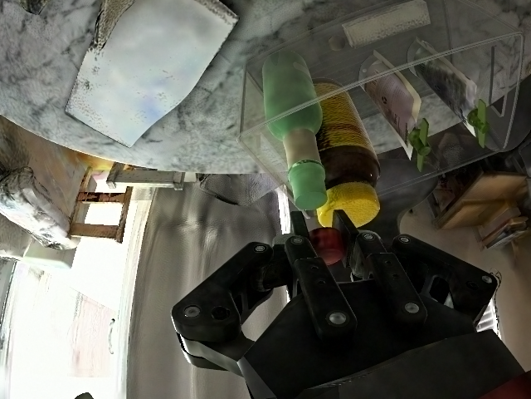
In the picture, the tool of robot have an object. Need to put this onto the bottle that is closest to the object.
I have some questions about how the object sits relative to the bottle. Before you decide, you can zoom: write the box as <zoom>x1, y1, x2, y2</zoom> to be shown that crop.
<zoom>260, 190, 380, 310</zoom>
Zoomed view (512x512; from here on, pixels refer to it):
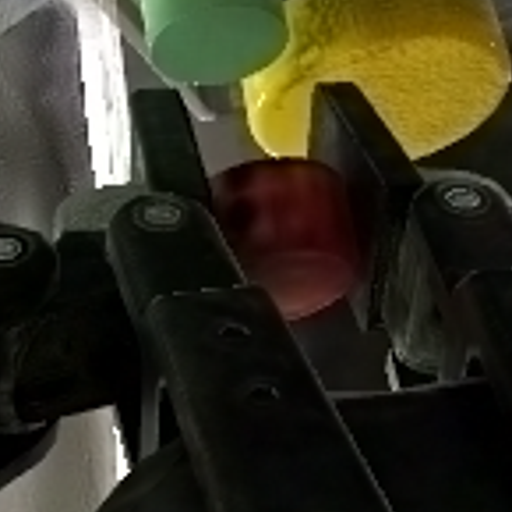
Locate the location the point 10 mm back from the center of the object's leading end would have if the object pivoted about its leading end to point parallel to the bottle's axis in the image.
(272, 269)
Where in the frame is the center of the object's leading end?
(262, 203)
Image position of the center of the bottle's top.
(219, 47)
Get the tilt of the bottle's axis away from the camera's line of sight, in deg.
56.7
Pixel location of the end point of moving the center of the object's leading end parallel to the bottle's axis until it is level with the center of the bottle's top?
(234, 45)
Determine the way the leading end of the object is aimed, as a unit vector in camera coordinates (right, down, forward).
[-0.04, -0.76, 0.64]
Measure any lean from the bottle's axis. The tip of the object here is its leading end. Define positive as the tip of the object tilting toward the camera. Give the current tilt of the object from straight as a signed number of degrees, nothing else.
-5.1
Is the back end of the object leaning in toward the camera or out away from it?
toward
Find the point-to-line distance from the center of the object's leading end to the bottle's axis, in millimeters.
2
